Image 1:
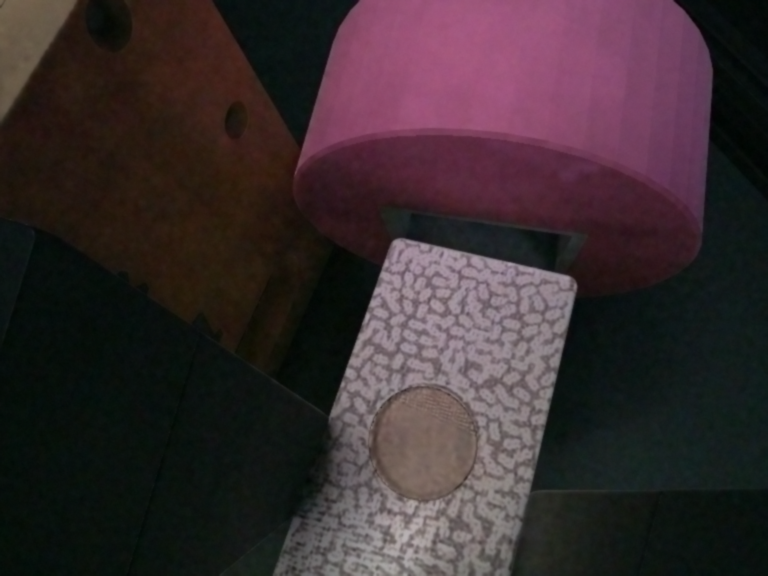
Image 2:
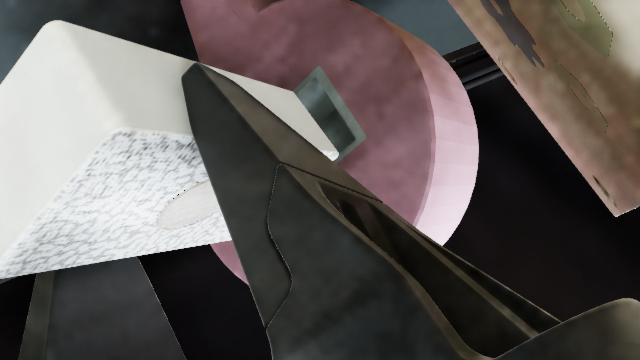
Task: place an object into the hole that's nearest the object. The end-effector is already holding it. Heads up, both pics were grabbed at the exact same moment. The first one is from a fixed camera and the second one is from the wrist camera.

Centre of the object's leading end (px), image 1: (482, 275)
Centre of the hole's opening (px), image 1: (477, 241)
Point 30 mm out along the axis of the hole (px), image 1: (453, 373)
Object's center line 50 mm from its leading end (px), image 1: (409, 520)
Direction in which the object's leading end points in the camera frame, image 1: [0.32, -0.90, 0.28]
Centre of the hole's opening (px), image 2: (289, 149)
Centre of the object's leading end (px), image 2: (270, 166)
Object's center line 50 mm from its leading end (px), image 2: (121, 159)
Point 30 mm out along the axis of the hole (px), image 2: (210, 142)
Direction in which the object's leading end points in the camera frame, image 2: [0.45, 0.00, 0.90]
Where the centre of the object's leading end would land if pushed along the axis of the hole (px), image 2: (290, 167)
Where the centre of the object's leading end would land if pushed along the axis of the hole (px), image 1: (489, 235)

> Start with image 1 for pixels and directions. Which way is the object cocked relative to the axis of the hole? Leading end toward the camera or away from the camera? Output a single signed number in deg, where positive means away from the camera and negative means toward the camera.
+4

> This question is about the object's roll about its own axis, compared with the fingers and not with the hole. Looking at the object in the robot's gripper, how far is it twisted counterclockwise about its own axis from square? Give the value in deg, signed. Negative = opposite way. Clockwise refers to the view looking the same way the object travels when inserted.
+1

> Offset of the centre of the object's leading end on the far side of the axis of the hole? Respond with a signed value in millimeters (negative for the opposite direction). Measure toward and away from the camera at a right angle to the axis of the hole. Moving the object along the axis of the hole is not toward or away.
-4.7

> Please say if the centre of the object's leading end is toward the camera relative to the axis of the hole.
Yes

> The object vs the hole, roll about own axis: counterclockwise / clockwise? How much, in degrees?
Counterclockwise, 3°
